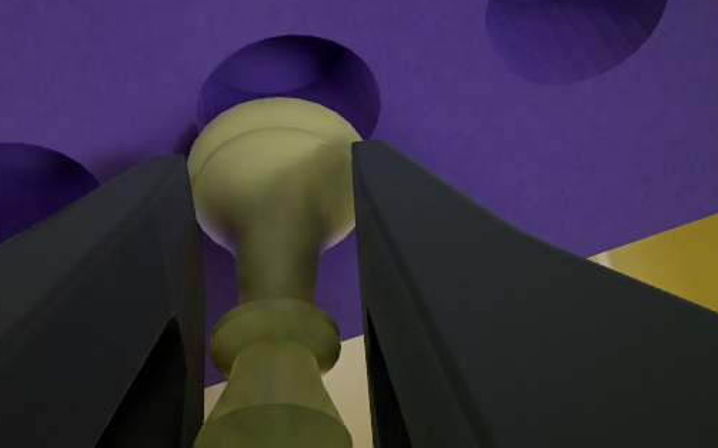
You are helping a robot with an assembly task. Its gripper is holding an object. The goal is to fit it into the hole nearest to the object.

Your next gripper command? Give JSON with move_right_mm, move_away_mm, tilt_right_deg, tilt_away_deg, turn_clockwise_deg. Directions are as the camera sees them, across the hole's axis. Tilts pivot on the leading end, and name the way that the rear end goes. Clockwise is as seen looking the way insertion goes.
{"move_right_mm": 2.0, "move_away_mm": -1.6, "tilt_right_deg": 6, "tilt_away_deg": 2, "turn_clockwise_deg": 0}
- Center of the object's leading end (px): (279, 167)
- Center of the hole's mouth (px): (289, 112)
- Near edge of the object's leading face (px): (265, 93)
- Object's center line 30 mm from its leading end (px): (282, 432)
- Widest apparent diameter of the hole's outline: 186 px
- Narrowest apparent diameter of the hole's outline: 145 px
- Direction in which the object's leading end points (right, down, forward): [-0.06, -0.64, 0.76]
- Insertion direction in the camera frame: [-0.16, -0.65, 0.74]
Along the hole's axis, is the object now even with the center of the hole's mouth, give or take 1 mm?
No
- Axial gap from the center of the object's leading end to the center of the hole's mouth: 5.9 mm
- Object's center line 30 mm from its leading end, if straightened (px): (327, 431)
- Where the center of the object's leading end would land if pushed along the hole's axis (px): (272, 128)
